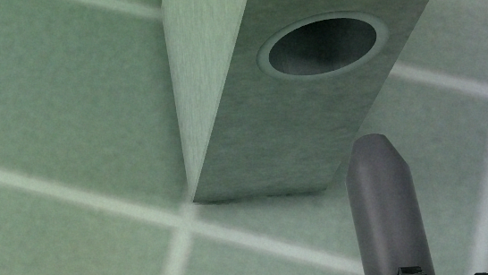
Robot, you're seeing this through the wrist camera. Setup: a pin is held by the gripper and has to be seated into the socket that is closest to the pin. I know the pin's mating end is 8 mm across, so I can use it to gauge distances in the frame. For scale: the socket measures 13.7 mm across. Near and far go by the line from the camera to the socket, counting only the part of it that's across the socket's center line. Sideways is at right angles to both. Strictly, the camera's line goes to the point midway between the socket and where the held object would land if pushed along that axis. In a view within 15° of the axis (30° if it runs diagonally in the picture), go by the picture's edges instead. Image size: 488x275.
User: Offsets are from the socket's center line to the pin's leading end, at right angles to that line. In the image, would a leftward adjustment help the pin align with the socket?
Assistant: Yes
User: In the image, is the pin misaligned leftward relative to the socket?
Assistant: No
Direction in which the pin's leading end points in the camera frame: [-0.09, -0.93, 0.36]
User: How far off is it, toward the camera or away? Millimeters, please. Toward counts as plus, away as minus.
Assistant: -3.4 mm
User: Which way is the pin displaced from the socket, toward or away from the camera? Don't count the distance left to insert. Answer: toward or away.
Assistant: away
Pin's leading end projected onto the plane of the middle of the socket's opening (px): [349, 54]
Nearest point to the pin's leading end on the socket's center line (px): [341, 134]
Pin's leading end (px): [369, 139]
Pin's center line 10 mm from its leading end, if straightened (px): [385, 211]
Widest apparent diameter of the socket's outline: 111 px
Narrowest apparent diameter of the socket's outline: 52 px
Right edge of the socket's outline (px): [376, 34]
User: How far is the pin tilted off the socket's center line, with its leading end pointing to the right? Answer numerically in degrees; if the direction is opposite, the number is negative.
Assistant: 0
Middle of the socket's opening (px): [322, 48]
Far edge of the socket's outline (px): [328, 72]
